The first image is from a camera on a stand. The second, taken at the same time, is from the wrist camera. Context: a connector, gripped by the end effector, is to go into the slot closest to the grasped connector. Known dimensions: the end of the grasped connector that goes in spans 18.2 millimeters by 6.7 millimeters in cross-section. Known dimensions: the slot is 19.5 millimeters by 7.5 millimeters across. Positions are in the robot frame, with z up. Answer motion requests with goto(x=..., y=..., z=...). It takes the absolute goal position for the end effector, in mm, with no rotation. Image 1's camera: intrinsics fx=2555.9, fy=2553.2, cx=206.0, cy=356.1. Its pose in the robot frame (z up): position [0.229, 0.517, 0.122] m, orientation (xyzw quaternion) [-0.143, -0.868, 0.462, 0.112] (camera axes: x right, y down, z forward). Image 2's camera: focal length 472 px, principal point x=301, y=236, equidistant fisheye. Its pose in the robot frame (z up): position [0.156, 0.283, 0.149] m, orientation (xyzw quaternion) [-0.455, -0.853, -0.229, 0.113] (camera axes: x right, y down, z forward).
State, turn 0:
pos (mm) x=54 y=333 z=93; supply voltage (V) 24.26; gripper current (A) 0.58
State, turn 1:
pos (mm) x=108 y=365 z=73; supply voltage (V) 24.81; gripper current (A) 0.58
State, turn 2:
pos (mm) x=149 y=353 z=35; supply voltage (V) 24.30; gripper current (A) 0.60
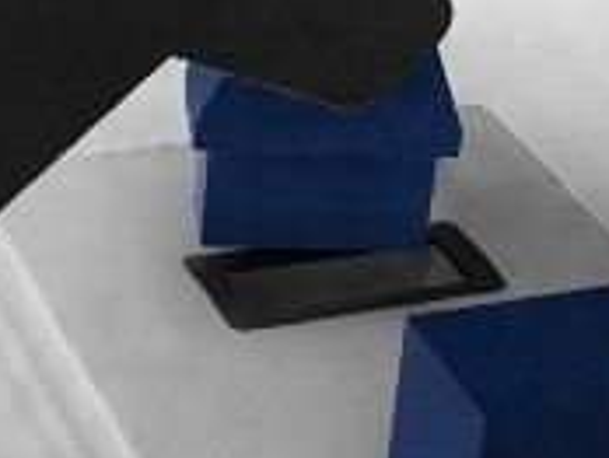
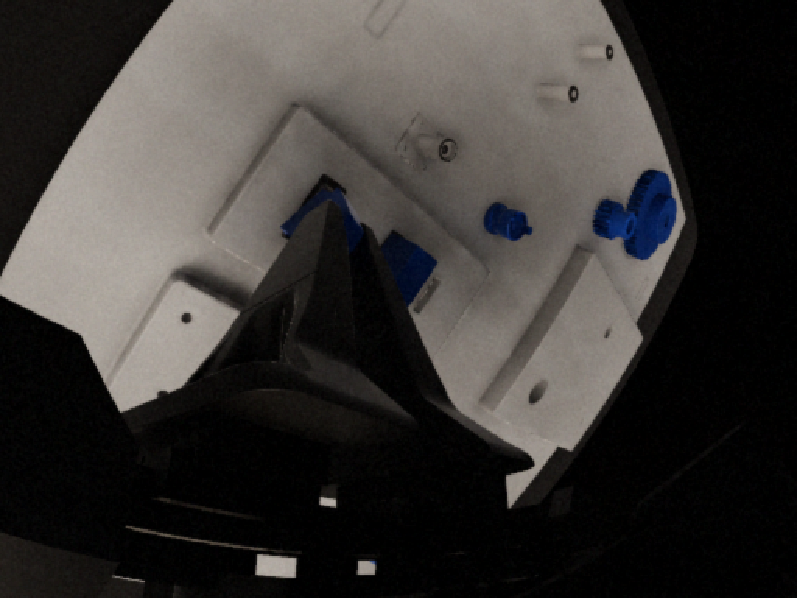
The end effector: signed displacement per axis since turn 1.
x=41 y=-12 z=-38
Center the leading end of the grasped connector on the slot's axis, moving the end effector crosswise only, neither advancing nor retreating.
goto(x=147, y=356, z=35)
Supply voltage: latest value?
24.30 V
